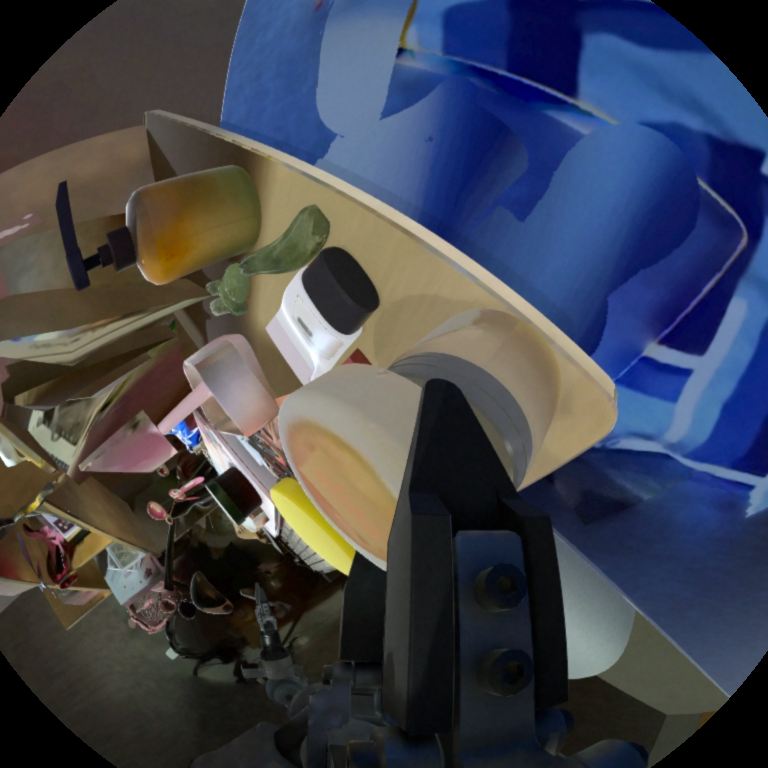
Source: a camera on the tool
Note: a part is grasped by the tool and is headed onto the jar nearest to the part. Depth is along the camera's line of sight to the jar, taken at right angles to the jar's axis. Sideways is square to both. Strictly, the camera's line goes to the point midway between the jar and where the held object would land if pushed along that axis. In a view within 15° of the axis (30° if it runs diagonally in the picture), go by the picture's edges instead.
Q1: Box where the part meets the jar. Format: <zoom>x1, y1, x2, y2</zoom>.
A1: <zoom>240, 250, 590, 600</zoom>
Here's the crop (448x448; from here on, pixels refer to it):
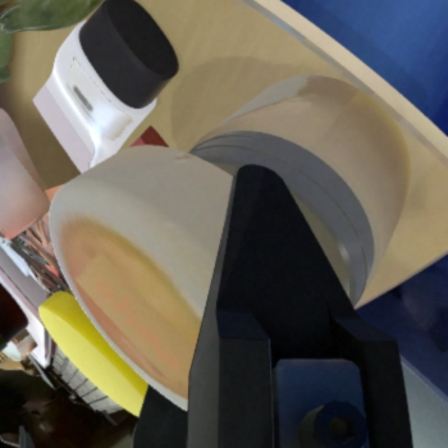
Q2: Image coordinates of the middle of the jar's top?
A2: x=244, y=260
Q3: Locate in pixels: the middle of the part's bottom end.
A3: x=199, y=284
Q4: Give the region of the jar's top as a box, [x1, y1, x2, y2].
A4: [154, 156, 355, 340]
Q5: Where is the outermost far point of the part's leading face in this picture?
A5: x=162, y=328
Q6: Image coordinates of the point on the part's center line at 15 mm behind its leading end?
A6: x=153, y=327
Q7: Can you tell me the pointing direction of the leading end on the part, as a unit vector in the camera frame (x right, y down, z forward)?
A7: [0.65, -0.46, 0.61]
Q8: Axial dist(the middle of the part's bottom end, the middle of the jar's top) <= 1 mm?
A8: no
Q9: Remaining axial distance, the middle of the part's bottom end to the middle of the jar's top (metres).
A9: 0.0178 m
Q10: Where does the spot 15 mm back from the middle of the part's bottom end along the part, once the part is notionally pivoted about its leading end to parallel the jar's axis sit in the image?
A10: x=156, y=330
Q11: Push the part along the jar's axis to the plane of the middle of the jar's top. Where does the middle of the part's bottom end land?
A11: x=241, y=238
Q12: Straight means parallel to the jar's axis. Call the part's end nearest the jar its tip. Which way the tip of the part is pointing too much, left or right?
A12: It points too much to the right.
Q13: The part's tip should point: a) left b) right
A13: a
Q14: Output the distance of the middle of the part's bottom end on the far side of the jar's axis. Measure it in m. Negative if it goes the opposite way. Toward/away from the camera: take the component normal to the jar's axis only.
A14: -0.0067
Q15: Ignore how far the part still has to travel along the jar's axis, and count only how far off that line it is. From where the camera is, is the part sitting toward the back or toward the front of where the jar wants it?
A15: front
